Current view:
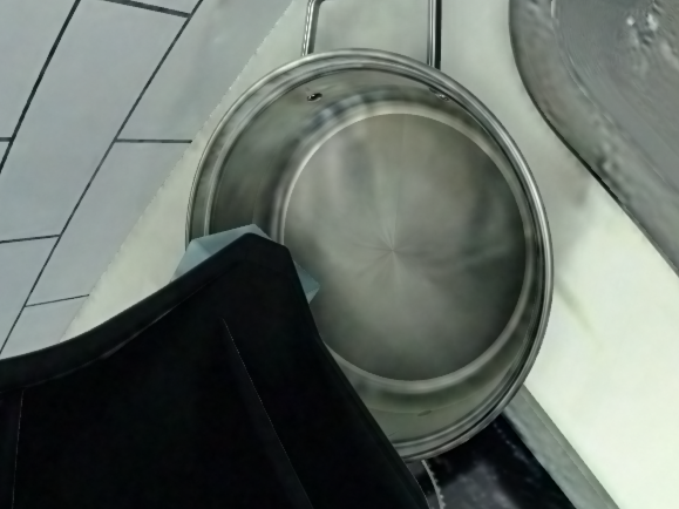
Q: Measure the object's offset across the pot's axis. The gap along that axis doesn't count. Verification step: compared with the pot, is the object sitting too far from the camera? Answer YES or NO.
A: YES

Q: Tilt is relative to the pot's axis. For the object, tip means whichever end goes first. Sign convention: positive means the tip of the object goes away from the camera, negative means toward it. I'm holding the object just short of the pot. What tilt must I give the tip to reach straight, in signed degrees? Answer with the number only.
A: -2

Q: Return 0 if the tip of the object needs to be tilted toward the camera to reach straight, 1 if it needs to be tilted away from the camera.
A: 0

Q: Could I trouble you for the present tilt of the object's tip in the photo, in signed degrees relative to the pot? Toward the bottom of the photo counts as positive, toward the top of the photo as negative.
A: -5°
